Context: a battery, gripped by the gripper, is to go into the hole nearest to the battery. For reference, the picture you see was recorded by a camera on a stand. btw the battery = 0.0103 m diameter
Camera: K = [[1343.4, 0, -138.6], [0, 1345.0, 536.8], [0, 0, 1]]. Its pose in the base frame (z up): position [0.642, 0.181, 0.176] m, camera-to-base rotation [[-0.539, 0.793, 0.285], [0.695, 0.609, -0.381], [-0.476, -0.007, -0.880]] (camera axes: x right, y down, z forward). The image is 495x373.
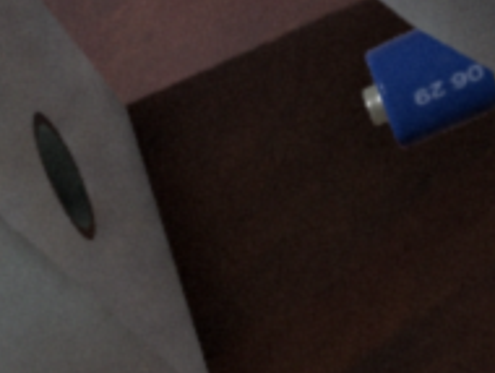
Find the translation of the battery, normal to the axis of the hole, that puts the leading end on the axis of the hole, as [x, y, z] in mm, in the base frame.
[-2.2, -3.4, 9.7]

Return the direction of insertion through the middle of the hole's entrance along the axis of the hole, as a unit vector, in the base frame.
[0.84, -0.55, 0.00]

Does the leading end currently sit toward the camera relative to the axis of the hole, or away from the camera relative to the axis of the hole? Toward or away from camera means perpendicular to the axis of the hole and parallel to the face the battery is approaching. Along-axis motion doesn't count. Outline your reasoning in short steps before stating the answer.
Leading end at [368, 109], hole at [65, 176]
Gap along the axis ≈ 28.4 mm
Pushed straight in, it lands at [107, 231]
Its miss has a component of 16.4 px away from the camera
Scale that way ≈ 2.12 px/mm
Offset = 16.4 / 2.12 = 7.7 mm
Answer: away

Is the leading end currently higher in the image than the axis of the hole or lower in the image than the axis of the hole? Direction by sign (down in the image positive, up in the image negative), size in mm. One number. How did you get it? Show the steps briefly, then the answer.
Leading end at [368, 109], hole at [65, 176]
Gap along the axis ≈ 28.4 mm
Pushed straight in, it lands at [107, 231]
Its miss has a component of 67.9 px down in the image
Scale that way ≈ 9.55 px/mm
Offset = 67.9 / 9.55 = 7.1 mm
Answer: 7.1

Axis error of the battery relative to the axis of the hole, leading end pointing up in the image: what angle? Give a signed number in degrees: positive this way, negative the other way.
1

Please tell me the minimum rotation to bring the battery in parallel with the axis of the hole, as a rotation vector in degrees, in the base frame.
[1, 1, 1]

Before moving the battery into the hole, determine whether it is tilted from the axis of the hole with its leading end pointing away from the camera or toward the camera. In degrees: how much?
toward, 1 deg

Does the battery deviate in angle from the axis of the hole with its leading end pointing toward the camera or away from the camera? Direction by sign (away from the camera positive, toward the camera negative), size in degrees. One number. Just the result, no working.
-1

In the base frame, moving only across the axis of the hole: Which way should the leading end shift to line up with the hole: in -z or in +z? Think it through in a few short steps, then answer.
Move down in the image ≈ -7.1 mm, along [0.52, 0.79, -0.34]
Move away from the camera ≈ -7.7 mm, along [-0.19, -0.29, -0.94]
z: -7.1 × -0.34 + -7.7 × -0.94 = 9.7 mm
Answer: +z

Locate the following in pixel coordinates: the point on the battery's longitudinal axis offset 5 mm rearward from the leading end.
[419, 85]

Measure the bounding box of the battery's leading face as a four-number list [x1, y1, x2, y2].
[350, 63, 385, 154]

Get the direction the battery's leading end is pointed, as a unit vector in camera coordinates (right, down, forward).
[-0.84, 0.32, 0.43]

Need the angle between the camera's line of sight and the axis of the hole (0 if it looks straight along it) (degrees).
77 deg

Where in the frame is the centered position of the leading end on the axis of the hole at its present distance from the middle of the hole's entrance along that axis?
[338, 40]
